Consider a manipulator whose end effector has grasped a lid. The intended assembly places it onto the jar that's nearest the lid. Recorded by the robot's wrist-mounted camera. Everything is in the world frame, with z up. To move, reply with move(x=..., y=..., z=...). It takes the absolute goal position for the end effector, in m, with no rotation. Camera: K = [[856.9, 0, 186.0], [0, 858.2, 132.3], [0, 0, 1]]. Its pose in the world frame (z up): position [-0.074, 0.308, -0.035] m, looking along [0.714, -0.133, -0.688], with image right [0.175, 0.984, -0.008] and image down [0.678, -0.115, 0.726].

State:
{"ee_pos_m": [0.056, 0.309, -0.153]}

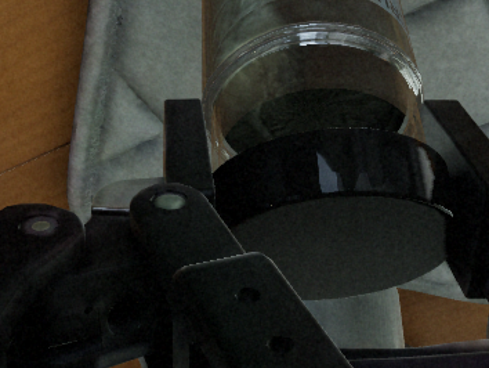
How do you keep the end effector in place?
move(x=0.056, y=0.309, z=-0.153)
